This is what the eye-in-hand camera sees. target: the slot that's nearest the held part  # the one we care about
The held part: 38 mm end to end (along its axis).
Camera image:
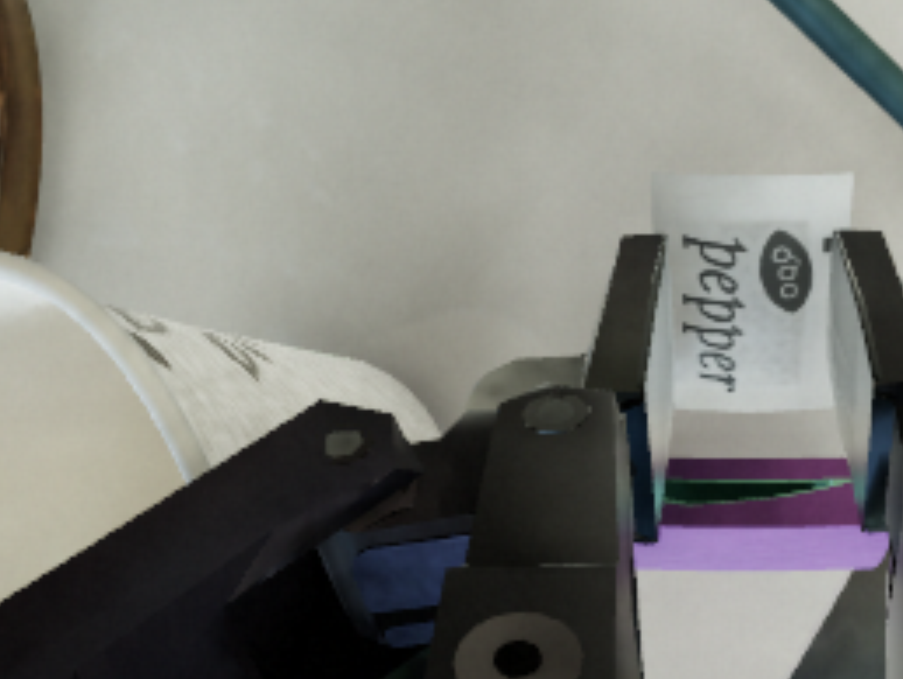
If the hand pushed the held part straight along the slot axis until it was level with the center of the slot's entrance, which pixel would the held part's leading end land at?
[746, 421]
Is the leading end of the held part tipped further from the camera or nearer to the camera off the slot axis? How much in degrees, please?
nearer, 27 deg
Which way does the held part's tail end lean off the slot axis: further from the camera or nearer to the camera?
further
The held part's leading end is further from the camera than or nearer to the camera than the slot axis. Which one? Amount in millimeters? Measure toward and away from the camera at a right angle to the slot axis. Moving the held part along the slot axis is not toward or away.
further, 11.9 mm
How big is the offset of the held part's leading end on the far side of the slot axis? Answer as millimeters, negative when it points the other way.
11.9
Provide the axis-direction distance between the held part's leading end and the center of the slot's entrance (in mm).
4.2 mm
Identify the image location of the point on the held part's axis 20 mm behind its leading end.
[749, 294]
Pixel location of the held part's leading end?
[746, 409]
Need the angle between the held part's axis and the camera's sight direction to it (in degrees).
53 deg
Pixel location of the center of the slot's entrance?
[739, 492]
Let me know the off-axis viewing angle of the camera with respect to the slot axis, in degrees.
20 deg
